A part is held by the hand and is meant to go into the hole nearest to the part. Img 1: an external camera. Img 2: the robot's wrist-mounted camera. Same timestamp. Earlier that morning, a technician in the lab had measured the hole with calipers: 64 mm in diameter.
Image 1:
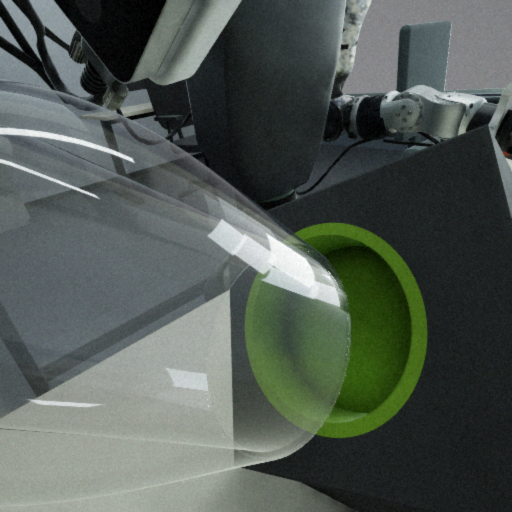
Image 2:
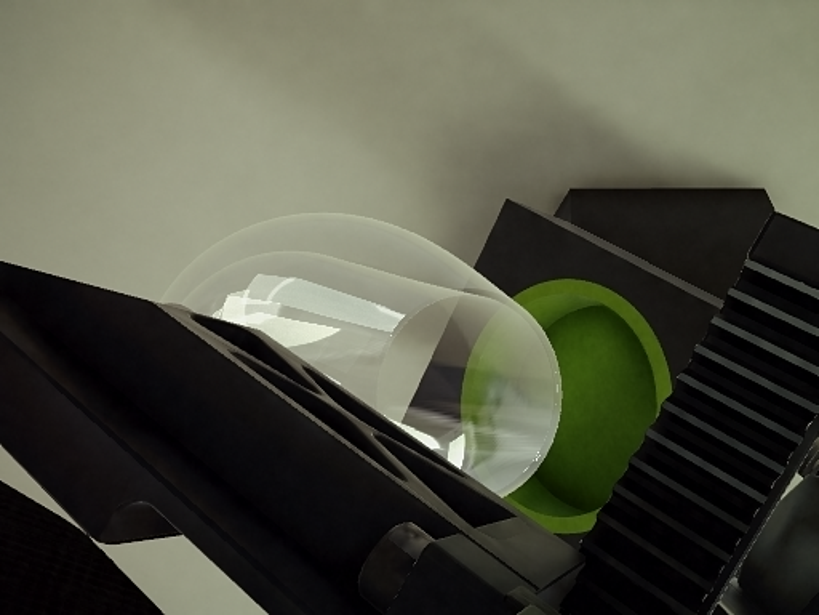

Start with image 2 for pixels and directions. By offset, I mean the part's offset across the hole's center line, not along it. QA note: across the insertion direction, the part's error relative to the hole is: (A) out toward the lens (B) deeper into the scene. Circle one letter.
B

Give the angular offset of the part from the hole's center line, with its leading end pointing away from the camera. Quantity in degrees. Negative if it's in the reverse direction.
13

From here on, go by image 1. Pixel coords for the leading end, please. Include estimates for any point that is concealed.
(264, 341)

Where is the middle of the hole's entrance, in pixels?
(318, 323)

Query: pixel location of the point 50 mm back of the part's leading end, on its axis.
(76, 292)

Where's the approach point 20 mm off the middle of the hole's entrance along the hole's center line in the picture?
(282, 321)

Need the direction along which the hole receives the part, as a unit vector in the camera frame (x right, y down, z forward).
[0.68, 0.17, 0.71]

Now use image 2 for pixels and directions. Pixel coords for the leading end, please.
(460, 394)

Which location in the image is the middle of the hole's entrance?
(554, 402)

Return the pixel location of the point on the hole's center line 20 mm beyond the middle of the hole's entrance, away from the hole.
(511, 398)

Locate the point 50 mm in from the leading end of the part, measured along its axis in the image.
(345, 381)

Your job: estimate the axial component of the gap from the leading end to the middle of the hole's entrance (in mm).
32.7 mm

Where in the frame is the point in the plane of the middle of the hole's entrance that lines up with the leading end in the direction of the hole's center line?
(534, 401)

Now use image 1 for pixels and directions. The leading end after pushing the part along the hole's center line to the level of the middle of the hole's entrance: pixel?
(328, 340)

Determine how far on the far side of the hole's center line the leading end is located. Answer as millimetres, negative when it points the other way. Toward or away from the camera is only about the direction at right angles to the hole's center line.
-4.0

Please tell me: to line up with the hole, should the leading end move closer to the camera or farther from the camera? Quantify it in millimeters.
farther, 4.0 mm
